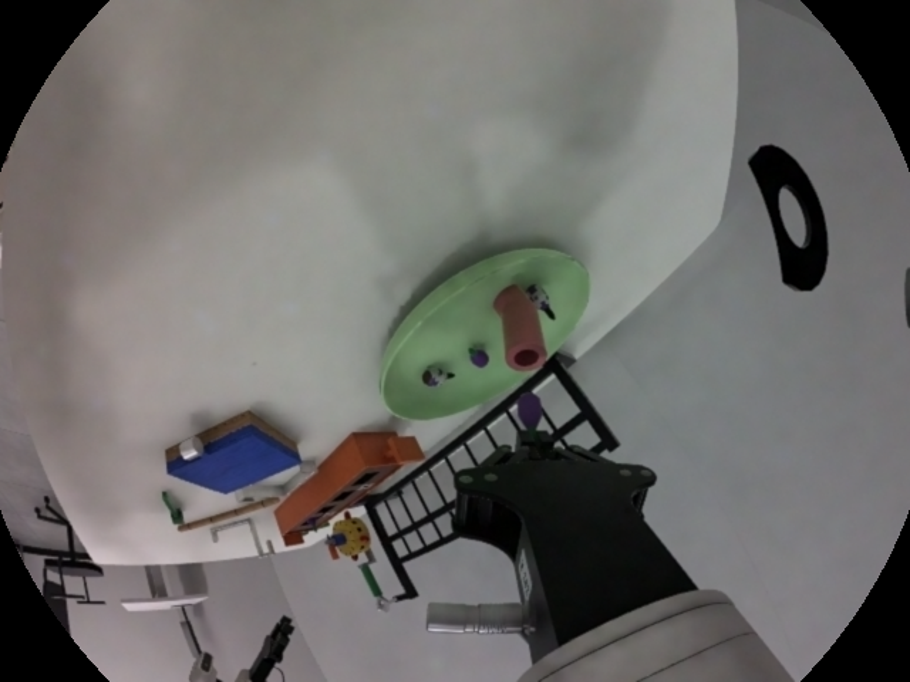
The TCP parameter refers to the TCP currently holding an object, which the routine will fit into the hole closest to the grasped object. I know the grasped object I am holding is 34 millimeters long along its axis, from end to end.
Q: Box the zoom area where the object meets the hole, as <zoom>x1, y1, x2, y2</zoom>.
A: <zoom>440, 300, 590, 450</zoom>
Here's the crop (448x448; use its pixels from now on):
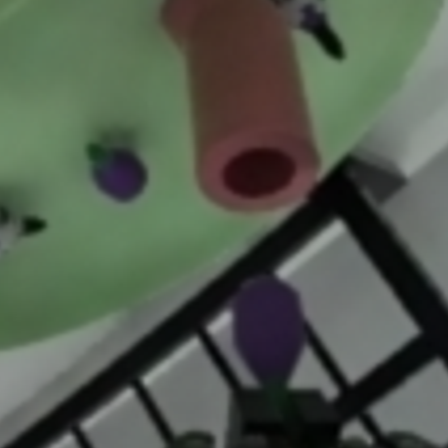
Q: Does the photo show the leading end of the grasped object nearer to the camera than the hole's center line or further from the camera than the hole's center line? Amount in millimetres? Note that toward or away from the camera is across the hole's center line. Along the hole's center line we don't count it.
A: Further, 5.4 mm
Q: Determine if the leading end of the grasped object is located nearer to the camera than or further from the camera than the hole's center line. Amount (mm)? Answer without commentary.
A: Further, 5.4 mm
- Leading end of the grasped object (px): [264, 290]
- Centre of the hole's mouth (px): [258, 173]
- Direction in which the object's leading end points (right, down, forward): [0.04, -0.71, 0.70]
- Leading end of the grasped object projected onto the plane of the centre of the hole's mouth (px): [251, 190]
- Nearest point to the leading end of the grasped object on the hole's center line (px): [273, 274]
